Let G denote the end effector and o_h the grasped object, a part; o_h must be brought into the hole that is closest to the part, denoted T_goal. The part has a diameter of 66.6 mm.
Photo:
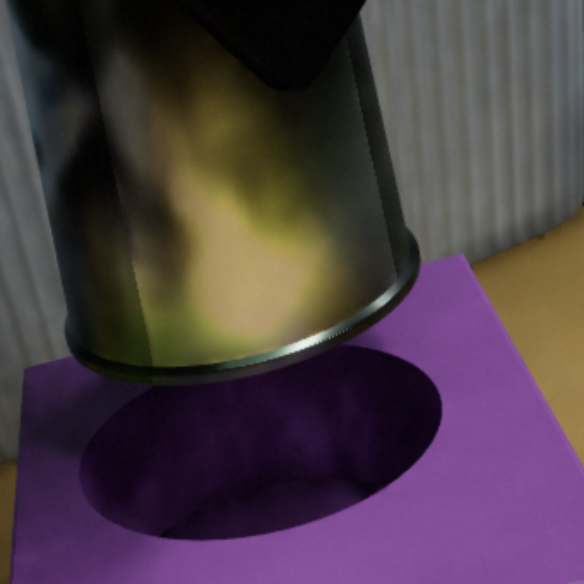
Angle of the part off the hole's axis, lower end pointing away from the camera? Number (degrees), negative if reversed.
1
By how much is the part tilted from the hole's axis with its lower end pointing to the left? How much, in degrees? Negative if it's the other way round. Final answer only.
1
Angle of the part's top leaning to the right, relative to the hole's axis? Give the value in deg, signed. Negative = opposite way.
1
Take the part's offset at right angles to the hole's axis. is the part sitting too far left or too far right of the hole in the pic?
too far right
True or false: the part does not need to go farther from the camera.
True
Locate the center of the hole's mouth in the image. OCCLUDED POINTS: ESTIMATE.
x=251, y=434
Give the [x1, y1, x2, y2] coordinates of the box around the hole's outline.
[79, 343, 442, 539]
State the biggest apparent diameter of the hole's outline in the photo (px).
369
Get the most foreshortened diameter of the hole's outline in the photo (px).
182
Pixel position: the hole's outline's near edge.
x=273, y=532
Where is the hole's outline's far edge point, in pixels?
x=233, y=355
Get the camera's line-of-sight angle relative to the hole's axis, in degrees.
59
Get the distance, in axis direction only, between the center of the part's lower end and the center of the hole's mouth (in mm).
21.5
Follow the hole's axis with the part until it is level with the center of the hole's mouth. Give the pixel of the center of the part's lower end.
x=256, y=387
